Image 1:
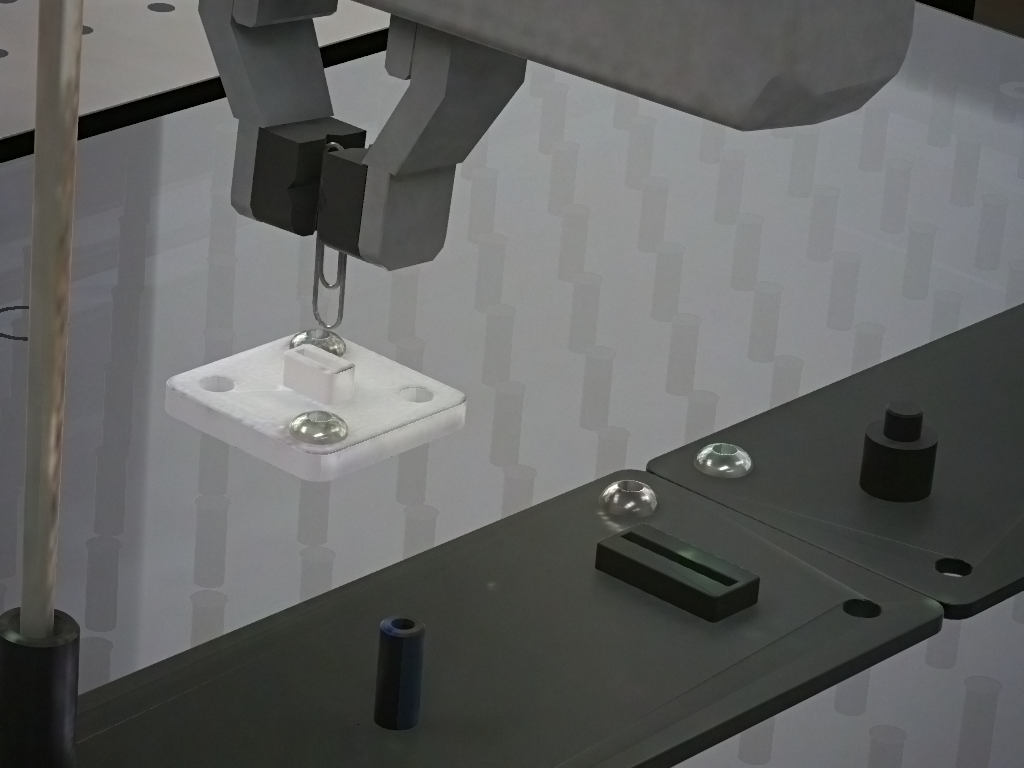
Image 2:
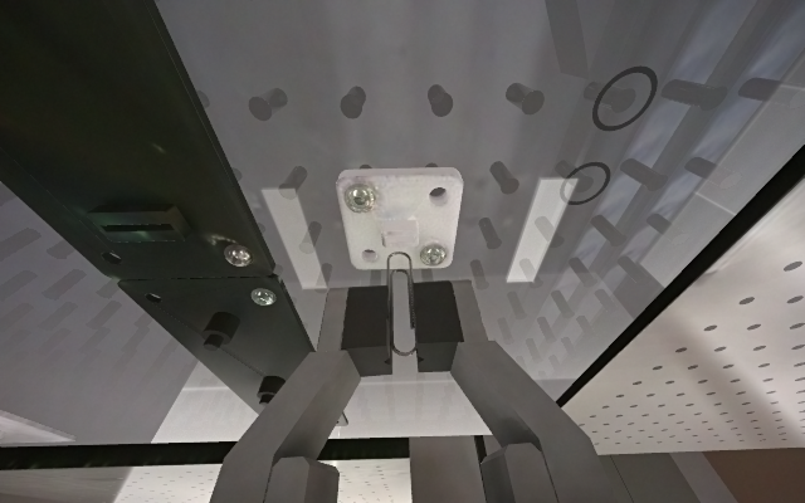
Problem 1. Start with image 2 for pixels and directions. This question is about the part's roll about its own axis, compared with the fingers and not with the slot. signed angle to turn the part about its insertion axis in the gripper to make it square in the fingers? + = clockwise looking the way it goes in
-6°
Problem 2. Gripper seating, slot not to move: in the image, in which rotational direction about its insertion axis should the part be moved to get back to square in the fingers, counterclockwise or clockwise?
Counterclockwise
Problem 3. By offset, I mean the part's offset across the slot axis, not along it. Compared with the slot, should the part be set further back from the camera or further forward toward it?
Further forward
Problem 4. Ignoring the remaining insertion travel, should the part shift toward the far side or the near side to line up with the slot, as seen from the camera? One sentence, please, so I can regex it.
It should shift toward the near side.
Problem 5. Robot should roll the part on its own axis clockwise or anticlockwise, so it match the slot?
anticlockwise
